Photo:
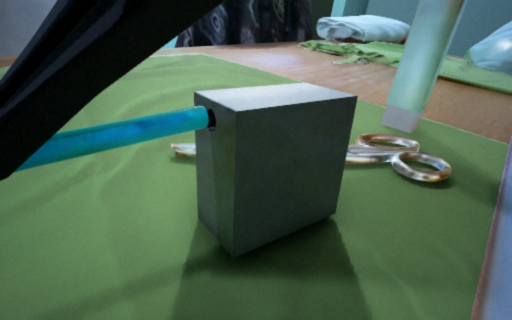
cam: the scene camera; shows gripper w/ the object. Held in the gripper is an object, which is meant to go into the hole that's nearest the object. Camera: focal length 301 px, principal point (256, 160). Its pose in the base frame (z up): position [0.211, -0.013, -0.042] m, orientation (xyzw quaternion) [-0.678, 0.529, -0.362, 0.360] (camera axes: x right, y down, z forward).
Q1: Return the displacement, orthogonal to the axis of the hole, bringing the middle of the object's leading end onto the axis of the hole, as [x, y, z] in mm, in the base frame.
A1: [0.5, 0.5, -2.5]
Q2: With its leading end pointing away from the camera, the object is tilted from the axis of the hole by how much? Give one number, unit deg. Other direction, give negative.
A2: -3
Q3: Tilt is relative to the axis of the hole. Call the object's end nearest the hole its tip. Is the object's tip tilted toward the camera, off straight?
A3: Yes.
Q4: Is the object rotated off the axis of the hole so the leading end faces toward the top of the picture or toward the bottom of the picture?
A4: up
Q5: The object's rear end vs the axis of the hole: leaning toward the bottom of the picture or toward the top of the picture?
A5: down
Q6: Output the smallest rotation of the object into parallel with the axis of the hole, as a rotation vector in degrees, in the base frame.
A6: [4, 4, 1]
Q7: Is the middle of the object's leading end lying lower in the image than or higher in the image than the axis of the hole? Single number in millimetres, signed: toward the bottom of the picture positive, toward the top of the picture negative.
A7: -2
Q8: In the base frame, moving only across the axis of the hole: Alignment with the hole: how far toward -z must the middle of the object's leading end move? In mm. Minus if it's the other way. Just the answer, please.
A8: +2
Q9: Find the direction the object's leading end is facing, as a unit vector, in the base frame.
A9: [0.69, -0.72, 0.09]
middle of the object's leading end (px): (205, 116)
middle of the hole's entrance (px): (211, 121)
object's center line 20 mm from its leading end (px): (145, 128)
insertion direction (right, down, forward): [0.81, -0.20, 0.55]
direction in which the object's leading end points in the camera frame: [0.83, -0.27, 0.48]
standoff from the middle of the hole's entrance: 3 mm
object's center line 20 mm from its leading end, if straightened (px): (145, 124)
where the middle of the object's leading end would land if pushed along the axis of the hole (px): (212, 115)
